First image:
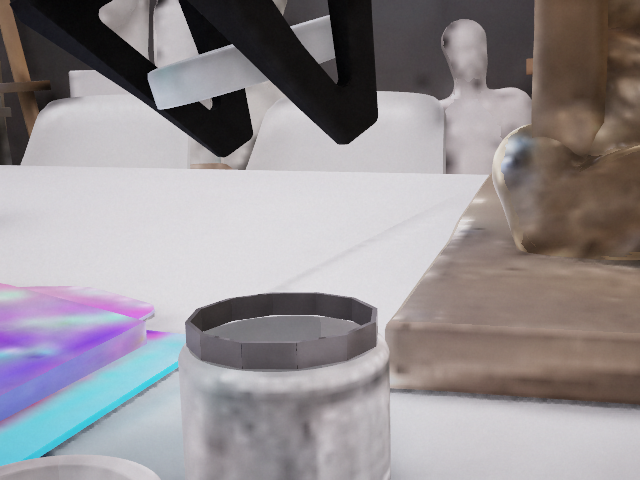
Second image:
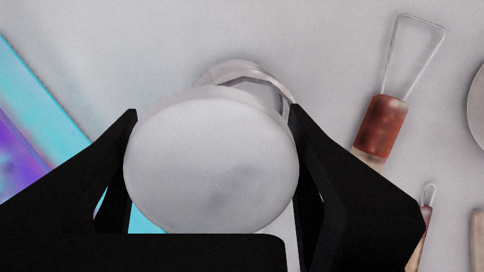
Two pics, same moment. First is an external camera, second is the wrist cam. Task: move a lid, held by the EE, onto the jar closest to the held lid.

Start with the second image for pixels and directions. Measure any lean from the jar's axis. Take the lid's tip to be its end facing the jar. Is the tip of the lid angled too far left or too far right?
Too far right
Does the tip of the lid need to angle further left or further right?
Further left
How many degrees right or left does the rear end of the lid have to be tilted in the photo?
10° right.
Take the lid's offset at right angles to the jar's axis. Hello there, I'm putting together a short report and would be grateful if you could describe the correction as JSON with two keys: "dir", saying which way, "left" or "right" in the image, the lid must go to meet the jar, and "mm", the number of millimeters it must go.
{"dir": "right", "mm": 18.3}
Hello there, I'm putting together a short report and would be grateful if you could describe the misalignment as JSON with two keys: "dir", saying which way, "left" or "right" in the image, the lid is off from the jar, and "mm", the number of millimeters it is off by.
{"dir": "left", "mm": 18.3}
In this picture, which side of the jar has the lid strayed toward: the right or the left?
It has strayed toward the left.
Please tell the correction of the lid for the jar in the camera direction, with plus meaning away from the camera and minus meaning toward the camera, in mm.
+16.8 mm
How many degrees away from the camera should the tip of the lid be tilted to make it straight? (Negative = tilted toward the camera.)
12°
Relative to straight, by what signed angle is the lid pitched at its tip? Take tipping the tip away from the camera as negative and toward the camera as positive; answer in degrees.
+12°
